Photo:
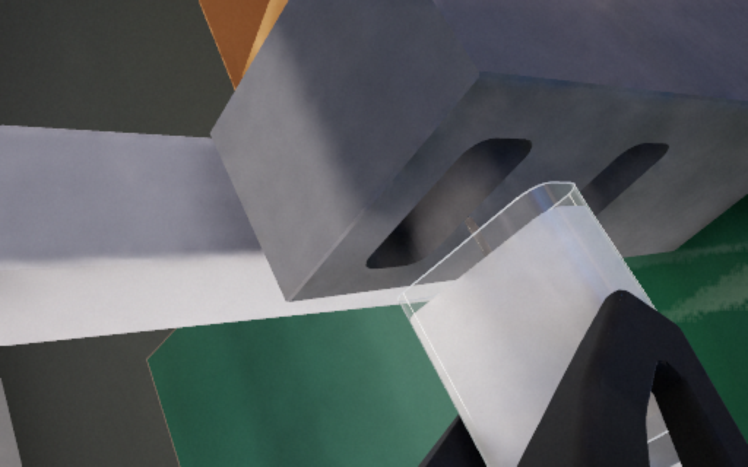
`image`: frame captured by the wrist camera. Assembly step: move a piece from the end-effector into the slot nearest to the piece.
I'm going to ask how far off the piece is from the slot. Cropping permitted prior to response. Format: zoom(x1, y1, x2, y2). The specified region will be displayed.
zoom(230, 40, 650, 460)
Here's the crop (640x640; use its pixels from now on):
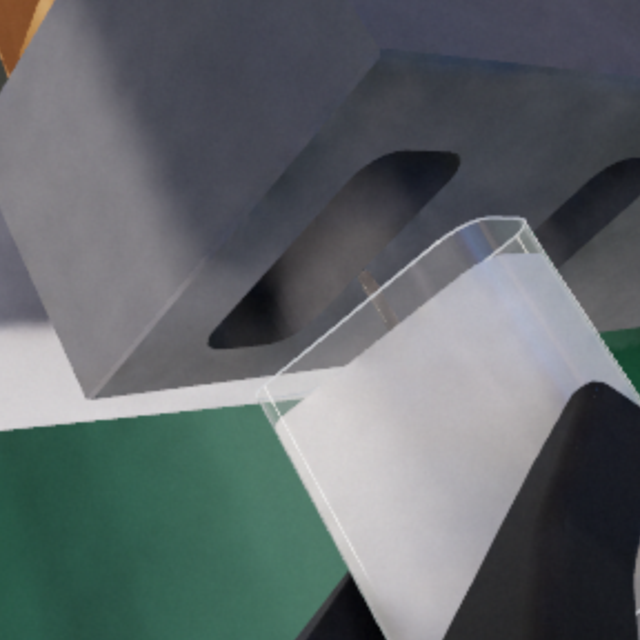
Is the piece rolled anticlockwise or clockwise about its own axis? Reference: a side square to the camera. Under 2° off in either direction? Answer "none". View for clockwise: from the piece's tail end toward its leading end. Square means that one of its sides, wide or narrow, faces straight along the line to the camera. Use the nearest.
Anticlockwise
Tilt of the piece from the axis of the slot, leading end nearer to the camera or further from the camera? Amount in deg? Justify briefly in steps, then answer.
If it were straight, the piece would be seen about 68° from end-on
It's seen about 72° from end-on
Its tail end leans 72 - 68 = 4° further from the camera, so its leading end points nearer to the camera
Answer: 4° nearer
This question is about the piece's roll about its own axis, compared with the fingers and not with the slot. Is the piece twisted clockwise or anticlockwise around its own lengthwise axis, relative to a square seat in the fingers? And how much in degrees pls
6° clockwise
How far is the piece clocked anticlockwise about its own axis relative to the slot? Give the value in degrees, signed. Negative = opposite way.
-7
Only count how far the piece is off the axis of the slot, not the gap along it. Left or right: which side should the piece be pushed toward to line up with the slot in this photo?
left
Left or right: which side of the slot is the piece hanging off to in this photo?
right
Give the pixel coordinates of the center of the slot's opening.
[329, 256]
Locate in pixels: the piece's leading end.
[362, 273]
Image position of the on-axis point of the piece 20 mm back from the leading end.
[439, 403]
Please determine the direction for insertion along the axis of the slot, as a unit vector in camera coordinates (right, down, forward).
[-0.42, -0.81, 0.41]
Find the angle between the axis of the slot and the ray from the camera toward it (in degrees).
67
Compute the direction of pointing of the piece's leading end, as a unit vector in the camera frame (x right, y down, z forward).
[-0.45, -0.83, 0.34]
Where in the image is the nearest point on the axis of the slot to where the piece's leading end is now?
[346, 286]
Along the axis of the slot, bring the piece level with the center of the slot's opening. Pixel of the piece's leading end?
[345, 243]
